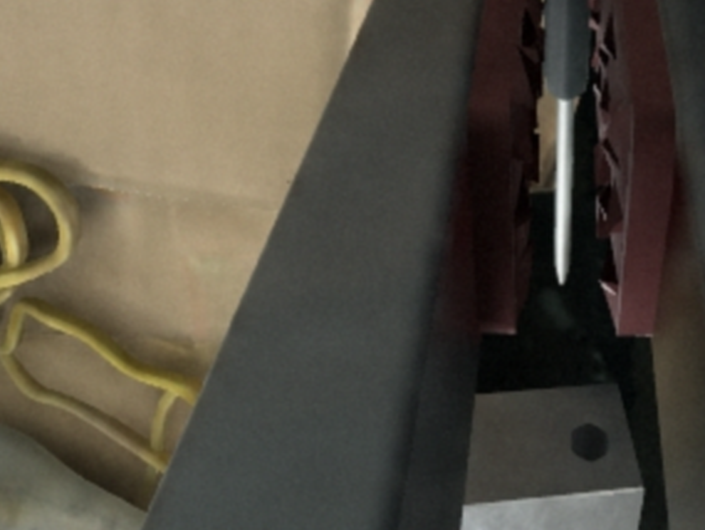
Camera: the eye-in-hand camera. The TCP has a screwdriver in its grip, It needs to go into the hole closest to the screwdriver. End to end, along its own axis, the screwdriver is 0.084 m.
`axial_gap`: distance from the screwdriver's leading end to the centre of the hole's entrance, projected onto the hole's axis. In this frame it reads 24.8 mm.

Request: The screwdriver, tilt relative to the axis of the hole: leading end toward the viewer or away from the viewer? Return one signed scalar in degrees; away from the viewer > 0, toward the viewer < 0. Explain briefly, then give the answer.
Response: If it were straight, the screwdriver would be seen about 45° from end-on
It's seen about 36° from end-on
Its tail end leans 45 - 36 = 9° toward the viewer, so its leading end points away from the viewer
=> +9
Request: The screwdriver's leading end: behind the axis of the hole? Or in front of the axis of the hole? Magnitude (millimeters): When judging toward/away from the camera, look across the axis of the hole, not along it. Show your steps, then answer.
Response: Leading end at [562, 280], hole at [589, 442]
Gap along the axis ≈ 24.8 mm
Pushed straight in, it lands at [550, 411]
Its miss has a component of 24.1 px away from the viewer
Scale that way ≈ 6.63 px/mm
Offset = 24.1 / 6.63 = 3.6 mm
=> behind, 3.6 mm
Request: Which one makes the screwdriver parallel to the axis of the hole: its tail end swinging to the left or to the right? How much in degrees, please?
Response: right, 2°
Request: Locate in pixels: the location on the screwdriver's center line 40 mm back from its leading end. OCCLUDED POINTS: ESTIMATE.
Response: [566, 30]
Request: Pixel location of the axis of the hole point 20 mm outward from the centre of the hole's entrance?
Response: [602, 336]
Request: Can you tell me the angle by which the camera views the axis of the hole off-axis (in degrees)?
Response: 36°
